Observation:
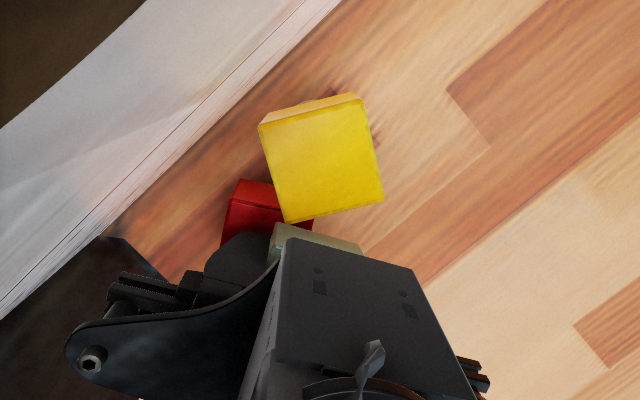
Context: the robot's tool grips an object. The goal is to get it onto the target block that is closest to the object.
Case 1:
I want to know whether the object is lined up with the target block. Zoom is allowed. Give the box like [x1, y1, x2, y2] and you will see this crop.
[100, 90, 380, 370]
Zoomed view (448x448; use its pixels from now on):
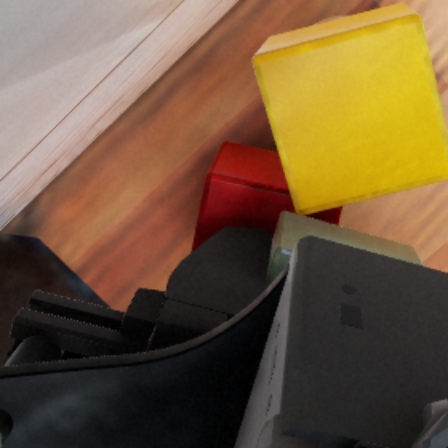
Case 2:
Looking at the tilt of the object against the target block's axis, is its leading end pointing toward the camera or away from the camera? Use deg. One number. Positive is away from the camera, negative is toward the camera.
6
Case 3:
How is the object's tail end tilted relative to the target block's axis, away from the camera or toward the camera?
toward
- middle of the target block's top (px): (261, 250)
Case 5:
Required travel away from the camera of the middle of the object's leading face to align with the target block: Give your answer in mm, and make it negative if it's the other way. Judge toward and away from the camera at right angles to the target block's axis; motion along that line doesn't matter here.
-4.8
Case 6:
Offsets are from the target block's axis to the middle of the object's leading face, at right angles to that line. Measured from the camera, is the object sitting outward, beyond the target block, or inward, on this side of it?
Outward
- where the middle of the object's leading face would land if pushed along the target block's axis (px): (328, 276)
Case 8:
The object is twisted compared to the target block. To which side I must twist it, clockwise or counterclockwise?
Counterclockwise
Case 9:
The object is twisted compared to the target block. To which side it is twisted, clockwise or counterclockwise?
Clockwise
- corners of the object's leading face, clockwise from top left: (281, 208), (415, 246), (374, 371), (243, 338)
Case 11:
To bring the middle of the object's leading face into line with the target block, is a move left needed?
yes
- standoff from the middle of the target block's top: 8.2 mm
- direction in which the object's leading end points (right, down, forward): [-0.06, -0.19, 0.98]
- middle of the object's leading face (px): (329, 292)
